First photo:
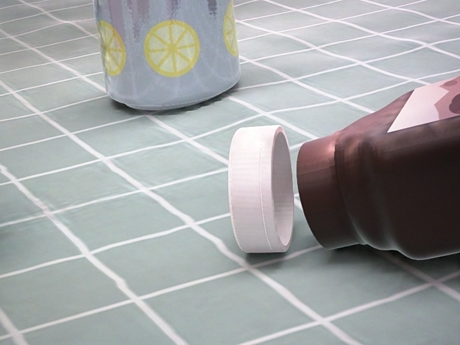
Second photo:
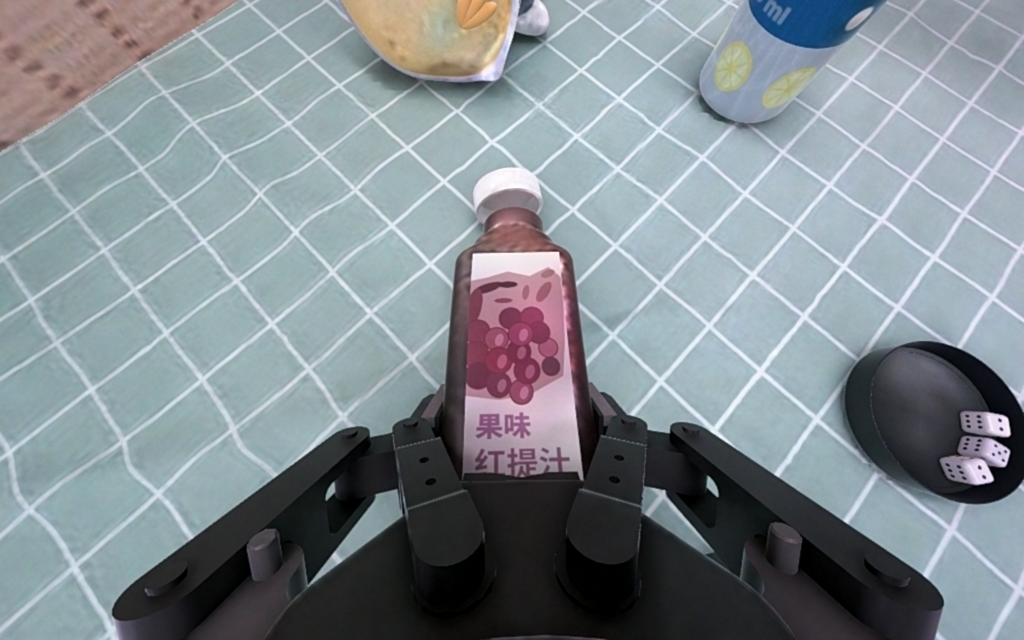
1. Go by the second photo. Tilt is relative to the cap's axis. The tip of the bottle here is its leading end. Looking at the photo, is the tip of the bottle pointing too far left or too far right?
It's pointing too far right.
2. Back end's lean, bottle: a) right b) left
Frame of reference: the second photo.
b
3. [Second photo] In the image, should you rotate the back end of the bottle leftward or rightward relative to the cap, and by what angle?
Rightward, 6°
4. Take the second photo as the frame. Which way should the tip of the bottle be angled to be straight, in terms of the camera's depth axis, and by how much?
Toward the camera, 15°
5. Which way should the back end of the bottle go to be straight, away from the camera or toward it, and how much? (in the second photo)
Away from the camera, 15 degrees.
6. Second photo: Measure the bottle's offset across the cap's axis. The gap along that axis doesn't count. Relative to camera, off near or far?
Far
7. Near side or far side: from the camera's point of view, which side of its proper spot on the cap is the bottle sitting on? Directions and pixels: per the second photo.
Far side
